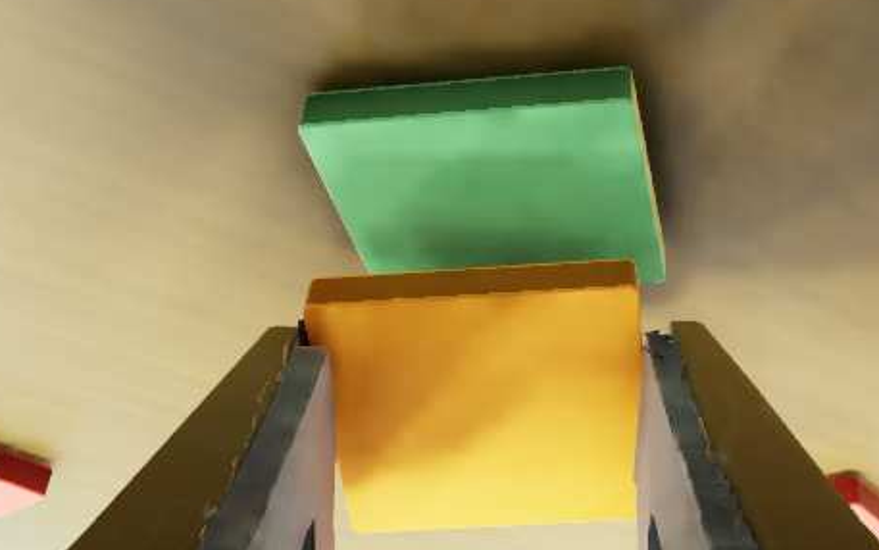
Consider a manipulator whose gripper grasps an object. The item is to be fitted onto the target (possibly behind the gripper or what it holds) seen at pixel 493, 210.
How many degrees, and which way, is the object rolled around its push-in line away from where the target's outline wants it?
5° clockwise.
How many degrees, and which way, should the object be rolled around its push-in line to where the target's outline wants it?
5° counterclockwise.
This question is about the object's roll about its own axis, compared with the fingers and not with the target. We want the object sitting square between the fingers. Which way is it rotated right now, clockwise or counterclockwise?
Right now it's rotated counterclockwise, by 6°.
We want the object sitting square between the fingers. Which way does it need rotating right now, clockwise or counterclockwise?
It needs rotating clockwise, by 6°.
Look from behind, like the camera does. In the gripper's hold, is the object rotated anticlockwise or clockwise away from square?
It's rotated anticlockwise by 6 degrees.
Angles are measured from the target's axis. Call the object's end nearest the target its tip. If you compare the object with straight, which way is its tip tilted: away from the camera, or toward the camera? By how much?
Away from the camera, 18 degrees
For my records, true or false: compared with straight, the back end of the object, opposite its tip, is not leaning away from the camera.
True
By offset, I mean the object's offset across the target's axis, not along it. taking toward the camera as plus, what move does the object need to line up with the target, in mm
+11.1 mm
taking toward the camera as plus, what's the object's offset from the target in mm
-11.1 mm
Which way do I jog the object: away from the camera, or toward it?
toward
